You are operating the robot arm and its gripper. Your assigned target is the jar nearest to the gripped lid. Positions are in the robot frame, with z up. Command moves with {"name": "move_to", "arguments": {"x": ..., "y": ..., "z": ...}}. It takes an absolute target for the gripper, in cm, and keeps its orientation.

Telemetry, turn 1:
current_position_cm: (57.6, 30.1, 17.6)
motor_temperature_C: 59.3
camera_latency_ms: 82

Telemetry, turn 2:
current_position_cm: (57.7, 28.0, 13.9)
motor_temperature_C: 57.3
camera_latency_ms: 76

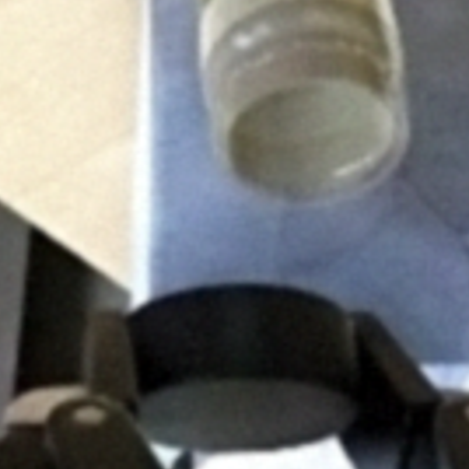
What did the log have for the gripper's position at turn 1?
(57.6, 30.1, 17.6)

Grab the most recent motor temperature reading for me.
57.3 C

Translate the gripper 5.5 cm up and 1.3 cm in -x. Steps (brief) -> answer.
Now at (57.7, 28.0, 13.9)
Move by (-1.3, 0.0, 5.5)
x: 57.7 - 1.3 = 56.4
y: 28.0 + 0.0 = 28.0
z: 13.9 + 5.5 = 19.4
Answer: {"name": "move_to", "arguments": {"x": 56.4, "y": 28.0, "z": 19.4}}

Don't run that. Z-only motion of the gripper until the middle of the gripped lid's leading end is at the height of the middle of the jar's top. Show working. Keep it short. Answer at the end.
Now at (57.7, 28.0, 13.9)
Move by (0.0, 0.0, -3.5)
x: 57.7 + 0.0 = 57.7
y: 28.0 + 0.0 = 28.0
z: 13.9 - 3.5 = 10.4
Answer: {"name": "move_to", "arguments": {"x": 57.7, "y": 28.0, "z": 10.4}}
